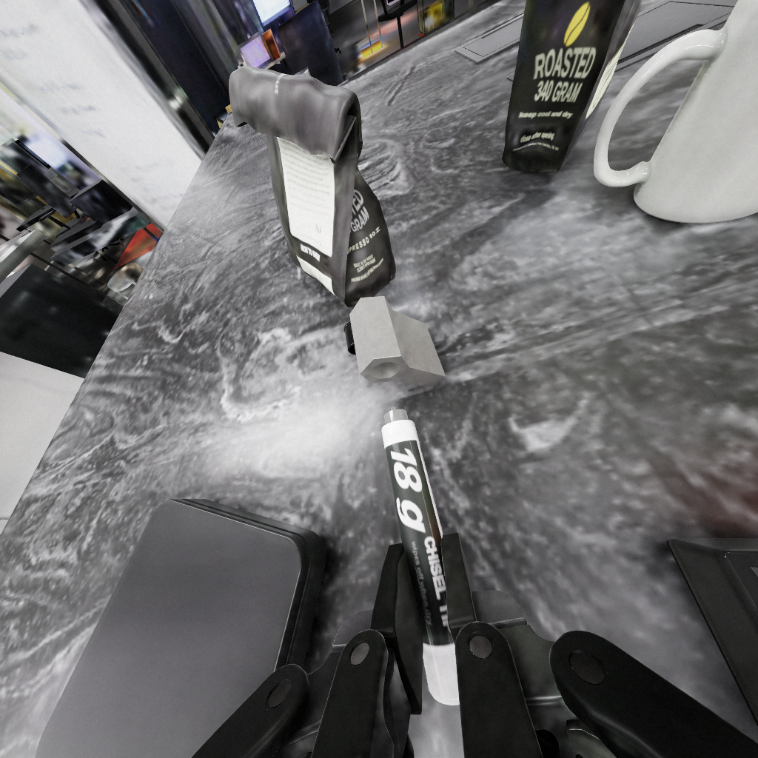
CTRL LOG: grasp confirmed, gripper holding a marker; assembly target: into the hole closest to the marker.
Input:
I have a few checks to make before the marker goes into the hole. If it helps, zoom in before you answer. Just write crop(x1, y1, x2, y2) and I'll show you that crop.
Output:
crop(300, 330, 550, 580)
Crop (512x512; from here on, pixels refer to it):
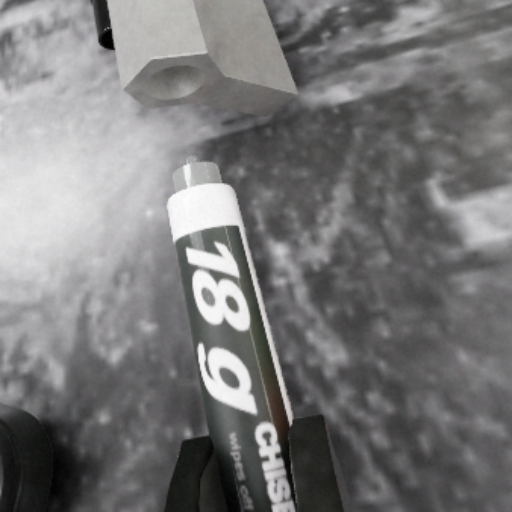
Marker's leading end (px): [191, 156]
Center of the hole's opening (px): [174, 83]
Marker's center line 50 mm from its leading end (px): [238, 366]
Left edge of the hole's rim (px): [145, 90]
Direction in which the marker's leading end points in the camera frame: [-0.17, -0.85, 0.49]
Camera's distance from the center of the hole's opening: 14.7 cm
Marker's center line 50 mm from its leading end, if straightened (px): [240, 365]
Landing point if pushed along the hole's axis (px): [172, 74]

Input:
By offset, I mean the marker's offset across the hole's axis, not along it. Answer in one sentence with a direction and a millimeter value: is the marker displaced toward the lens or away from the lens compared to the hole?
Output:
It is displaced 5 mm toward the lens.

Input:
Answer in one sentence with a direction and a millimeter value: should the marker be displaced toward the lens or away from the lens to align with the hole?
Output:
It should be displaced 5 mm away from the lens.
